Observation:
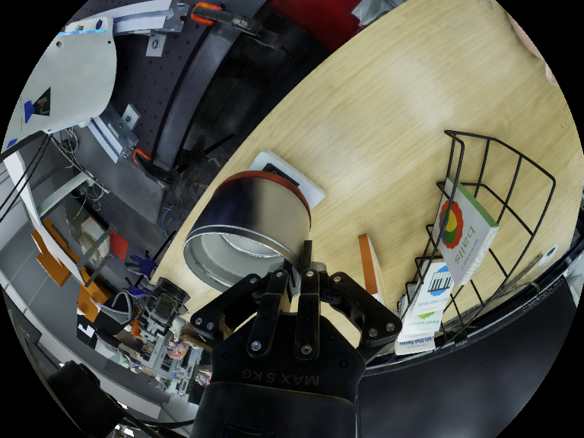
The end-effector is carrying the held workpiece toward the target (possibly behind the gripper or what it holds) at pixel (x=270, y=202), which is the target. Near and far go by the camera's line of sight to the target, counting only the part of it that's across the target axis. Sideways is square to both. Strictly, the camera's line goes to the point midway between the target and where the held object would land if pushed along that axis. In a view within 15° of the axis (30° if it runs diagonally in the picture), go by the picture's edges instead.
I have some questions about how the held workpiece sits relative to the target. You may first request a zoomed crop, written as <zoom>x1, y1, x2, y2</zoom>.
<zoom>150, 70, 360, 280</zoom>
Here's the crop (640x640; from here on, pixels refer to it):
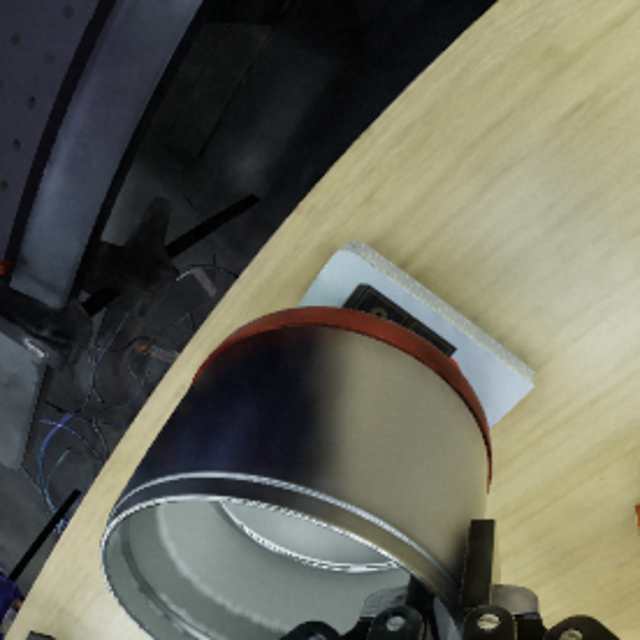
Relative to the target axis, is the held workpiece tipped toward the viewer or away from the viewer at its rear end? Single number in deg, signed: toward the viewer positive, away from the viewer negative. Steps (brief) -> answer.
If it were straight, the held workpiece would be seen about 38° from end-on
It's seen about 44° from end-on
Its rear end leans 44 - 38 = 6° away from the viewer, so its leading end points toward the viewer
So: -6
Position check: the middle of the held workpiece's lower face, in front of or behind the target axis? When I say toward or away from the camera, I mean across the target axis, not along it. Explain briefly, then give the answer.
Leading end at (340, 434), target at (366, 403)
Gap along the axis ≈ 19.5 mm
Pushed straight on, it lands at (353, 407)
Its miss has a component of 9.0 px away from the viewer
Scale that way ≈ 2.04 px/mm
Offset = 9.0 / 2.04 = 4.4 mm
So: behind
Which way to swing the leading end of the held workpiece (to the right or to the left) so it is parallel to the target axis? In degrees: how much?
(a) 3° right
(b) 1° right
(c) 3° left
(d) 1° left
a
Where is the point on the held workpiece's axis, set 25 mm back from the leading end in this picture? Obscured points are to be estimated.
(323, 481)
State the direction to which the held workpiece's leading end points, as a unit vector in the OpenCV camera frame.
[0.13, -0.68, 0.72]
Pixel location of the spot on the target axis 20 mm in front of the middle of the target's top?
(354, 431)
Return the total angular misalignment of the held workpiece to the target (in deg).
7
